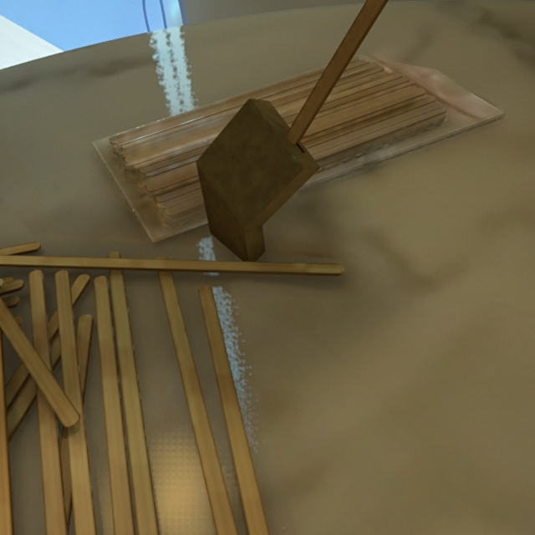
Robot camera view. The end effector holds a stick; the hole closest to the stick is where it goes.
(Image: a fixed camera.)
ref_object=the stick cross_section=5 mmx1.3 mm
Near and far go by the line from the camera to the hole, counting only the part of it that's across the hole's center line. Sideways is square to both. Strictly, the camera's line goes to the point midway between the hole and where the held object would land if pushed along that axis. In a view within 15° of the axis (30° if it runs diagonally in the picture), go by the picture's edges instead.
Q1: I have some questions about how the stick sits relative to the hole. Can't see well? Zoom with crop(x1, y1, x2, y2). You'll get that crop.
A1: crop(260, 60, 370, 170)
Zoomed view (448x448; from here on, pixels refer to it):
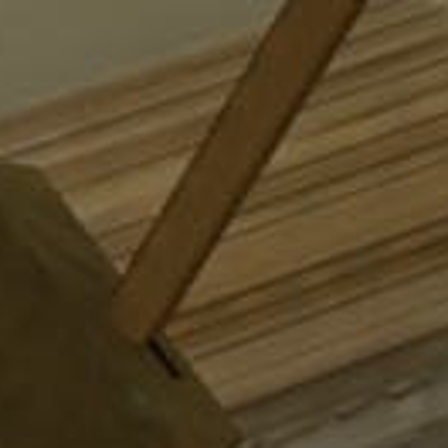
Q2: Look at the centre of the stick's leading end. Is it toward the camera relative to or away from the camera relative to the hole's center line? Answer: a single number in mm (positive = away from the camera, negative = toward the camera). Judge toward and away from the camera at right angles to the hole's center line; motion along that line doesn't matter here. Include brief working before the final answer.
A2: Leading end at x=125, y=331, hole at x=158, y=352
Gap along the axis ≈ 1.1 mm
Pushed straight in, it lands at x=116, y=341
Its miss has a component of 22.4 px toward the camera
Scale that way ≈ 4.56 px/mm
Offset = 22.4 / 4.56 = 4.9 mm
=> -4.9
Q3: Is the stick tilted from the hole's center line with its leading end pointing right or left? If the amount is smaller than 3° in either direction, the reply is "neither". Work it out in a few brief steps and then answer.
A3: Leading end at x=125, y=331
20 mm back along its center line: x=251, y=124
If it were straight, that would be at x=297, y=147
The difference has a component of 48.3 px left
At about 13.51 px/mm, that's 48.3 / 13.51 = 3.6 mm
Its back end leans asin(3.6 / 20) = 10° that way, so its leading end points right
=> Right
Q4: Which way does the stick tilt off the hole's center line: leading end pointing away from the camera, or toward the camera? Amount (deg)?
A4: Away, 8°
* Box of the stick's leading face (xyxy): [101, 311, 149, 352]
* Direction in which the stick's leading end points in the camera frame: [-0.45, 0.63, 0.63]
